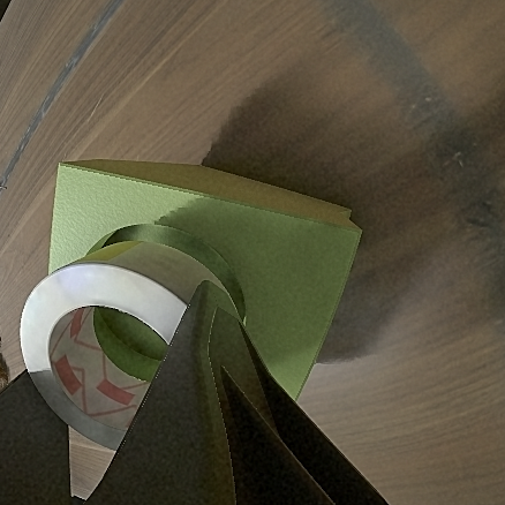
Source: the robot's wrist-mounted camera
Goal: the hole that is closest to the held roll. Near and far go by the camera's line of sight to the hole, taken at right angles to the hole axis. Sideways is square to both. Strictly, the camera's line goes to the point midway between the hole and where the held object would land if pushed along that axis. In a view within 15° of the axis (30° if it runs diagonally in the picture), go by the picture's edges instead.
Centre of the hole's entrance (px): [154, 312]
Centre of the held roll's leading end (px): [146, 333]
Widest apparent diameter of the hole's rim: 178 px
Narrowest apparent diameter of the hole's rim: 152 px
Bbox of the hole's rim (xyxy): [74, 223, 245, 384]
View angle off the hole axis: 32 degrees
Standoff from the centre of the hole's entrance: 10 mm
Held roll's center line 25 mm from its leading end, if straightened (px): [120, 373]
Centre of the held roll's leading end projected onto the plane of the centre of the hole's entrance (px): [154, 320]

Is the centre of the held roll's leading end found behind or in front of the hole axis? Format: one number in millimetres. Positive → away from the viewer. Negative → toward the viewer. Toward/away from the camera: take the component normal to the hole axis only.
3

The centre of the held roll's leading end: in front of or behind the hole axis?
Behind

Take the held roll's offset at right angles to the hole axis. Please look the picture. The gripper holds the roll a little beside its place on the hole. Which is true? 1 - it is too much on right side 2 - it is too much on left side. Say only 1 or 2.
1

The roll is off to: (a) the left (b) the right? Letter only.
b
